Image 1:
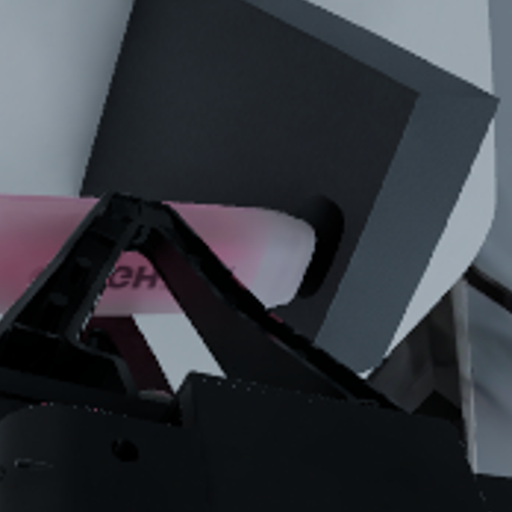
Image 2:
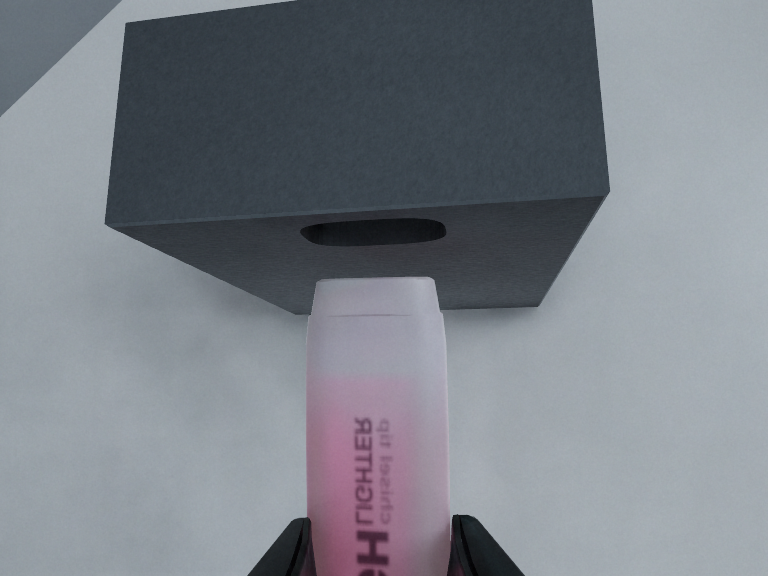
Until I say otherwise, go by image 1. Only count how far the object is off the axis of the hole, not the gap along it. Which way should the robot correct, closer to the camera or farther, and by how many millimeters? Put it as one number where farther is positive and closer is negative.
+2 mm
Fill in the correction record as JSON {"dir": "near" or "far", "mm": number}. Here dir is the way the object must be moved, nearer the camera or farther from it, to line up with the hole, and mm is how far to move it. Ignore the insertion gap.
{"dir": "far", "mm": 2}
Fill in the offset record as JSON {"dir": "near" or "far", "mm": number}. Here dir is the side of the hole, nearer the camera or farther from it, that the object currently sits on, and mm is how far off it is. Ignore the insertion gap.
{"dir": "near", "mm": 2}
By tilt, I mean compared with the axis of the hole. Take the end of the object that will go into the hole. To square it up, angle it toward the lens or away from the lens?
Away from the lens
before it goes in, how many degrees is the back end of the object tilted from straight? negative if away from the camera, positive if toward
-8°
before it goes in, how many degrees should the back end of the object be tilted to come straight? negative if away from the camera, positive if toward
+8°
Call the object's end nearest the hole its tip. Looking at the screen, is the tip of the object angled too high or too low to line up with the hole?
Too low
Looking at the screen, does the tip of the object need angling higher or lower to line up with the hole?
Higher
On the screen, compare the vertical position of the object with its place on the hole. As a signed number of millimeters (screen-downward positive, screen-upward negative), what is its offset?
+3 mm
